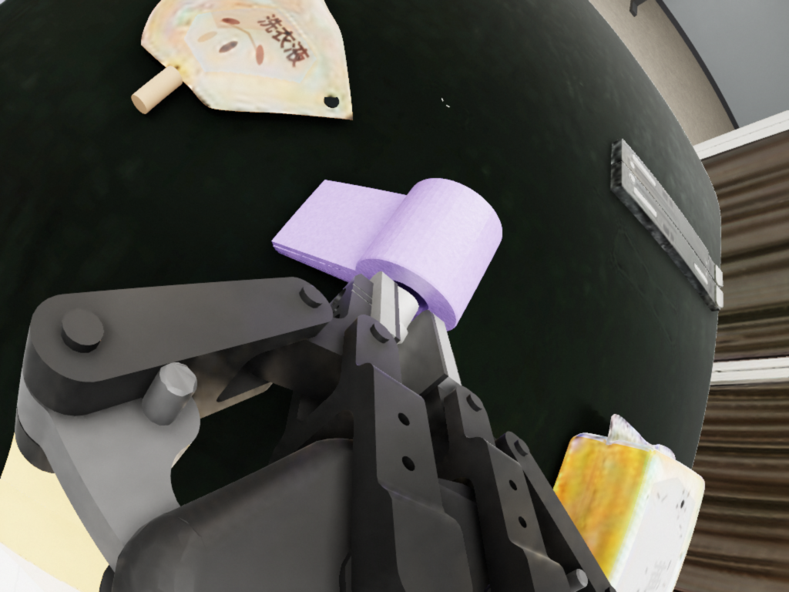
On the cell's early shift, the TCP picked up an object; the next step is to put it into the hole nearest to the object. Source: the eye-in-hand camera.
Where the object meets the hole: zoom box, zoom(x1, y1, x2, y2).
zoom(340, 250, 440, 350)
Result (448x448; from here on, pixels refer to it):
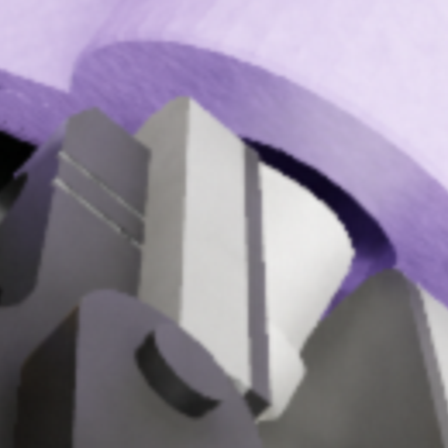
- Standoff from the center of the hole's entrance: 0.0007 m
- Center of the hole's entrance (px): (287, 215)
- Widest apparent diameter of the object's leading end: 192 px
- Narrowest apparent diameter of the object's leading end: 73 px
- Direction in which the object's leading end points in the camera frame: [0.50, -0.78, 0.37]
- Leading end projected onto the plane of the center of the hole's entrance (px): (276, 201)
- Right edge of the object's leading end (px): (355, 259)

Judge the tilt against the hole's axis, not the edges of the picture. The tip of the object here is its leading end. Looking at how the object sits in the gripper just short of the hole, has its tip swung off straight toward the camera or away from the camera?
Its tip has swung 2° toward the camera.

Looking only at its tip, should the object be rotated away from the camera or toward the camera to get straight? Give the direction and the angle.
Away from the camera, 2°
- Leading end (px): (272, 208)

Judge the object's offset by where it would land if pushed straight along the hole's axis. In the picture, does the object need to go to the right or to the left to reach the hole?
It needs to go to the right.
